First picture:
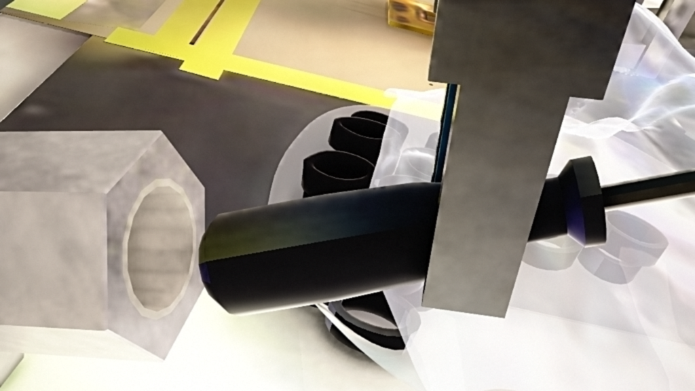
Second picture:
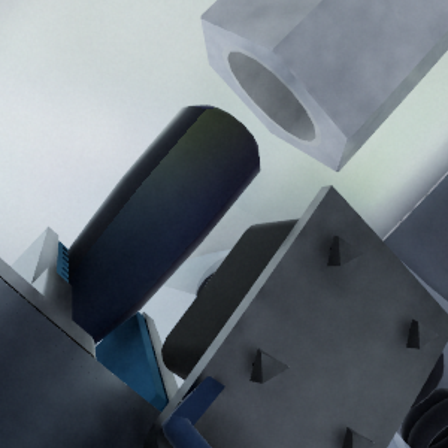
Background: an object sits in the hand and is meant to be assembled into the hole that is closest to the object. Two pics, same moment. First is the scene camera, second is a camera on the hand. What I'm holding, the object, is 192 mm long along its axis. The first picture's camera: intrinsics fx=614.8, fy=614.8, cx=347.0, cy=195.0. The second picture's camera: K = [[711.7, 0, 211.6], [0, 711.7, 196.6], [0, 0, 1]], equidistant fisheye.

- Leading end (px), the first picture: (219, 265)
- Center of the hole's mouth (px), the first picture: (163, 247)
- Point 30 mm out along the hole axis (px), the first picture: (278, 251)
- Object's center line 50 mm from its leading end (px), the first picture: (413, 230)
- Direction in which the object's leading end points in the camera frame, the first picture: [-0.94, 0.19, 0.29]
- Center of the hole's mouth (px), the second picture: (271, 97)
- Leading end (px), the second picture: (229, 132)
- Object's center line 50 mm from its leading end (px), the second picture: (113, 273)
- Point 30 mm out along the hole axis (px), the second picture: (194, 176)
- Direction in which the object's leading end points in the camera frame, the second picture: [0.59, -0.73, 0.34]
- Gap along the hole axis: 13.9 mm
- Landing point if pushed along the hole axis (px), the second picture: (264, 97)
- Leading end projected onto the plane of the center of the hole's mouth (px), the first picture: (167, 263)
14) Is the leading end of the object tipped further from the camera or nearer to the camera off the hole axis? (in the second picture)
Further
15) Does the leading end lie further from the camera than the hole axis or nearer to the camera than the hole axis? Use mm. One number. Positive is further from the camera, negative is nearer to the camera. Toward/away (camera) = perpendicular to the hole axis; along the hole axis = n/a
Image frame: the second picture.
4.6
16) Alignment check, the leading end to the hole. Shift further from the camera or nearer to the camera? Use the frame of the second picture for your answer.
Nearer
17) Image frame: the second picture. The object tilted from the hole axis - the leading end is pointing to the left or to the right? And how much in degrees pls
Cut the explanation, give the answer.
Left, 4°
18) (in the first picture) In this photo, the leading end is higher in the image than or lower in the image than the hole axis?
Lower
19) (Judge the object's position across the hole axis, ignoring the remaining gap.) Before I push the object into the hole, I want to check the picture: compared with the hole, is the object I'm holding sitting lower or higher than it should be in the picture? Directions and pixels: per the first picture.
lower
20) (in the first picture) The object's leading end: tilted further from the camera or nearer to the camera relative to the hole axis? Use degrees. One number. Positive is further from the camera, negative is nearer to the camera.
7
